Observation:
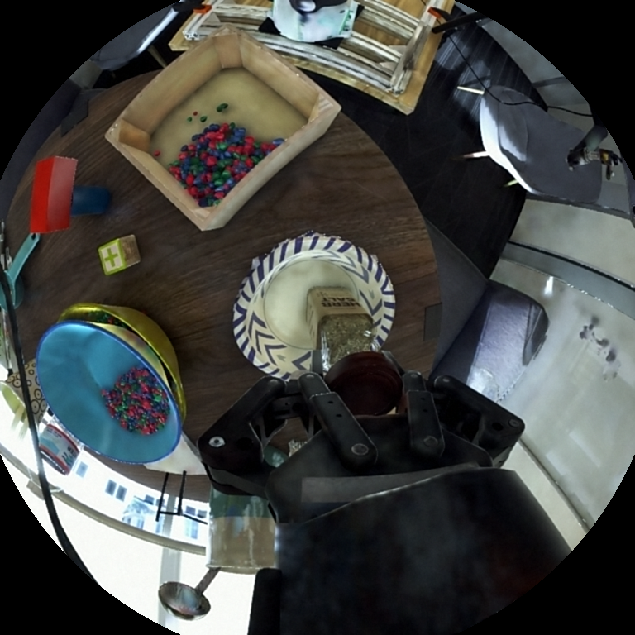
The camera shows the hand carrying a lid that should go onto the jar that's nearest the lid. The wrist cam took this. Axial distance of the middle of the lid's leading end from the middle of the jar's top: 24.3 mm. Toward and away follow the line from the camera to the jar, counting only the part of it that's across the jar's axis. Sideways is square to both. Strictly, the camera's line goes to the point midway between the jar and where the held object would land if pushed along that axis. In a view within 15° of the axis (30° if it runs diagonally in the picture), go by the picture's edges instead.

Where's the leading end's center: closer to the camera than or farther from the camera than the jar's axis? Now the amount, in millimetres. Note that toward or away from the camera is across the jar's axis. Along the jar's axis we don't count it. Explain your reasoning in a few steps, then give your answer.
Leading end at [361, 382], jar at [357, 364]
Gap along the axis ≈ 24.3 mm
Pushed straight on, it lands at [349, 358]
Its miss has a component of 8.3 px closer to the camera
Scale that way ≈ 1.18 px/mm
Offset = 8.3 / 1.18 = 7.0 mm
Answer: 7.0 mm closer
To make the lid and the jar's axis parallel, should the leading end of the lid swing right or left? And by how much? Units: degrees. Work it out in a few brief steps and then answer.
Leading end at [361, 382]
10 mm back along its center line: [364, 394]
If it were straight, that would be at [366, 394]
The difference has a component of 2.6 px left
At about 1.89 px/mm, that's 2.6 / 1.89 = 1.4 mm
Its rear end leans asin(1.4 / 10) = 8° that way, so its leading end points right
Answer: 8 degrees left
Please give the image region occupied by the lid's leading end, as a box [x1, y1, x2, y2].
[323, 350, 397, 408]
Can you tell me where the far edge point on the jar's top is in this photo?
[366, 381]
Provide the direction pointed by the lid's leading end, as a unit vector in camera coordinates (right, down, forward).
[-0.02, -0.42, 0.91]
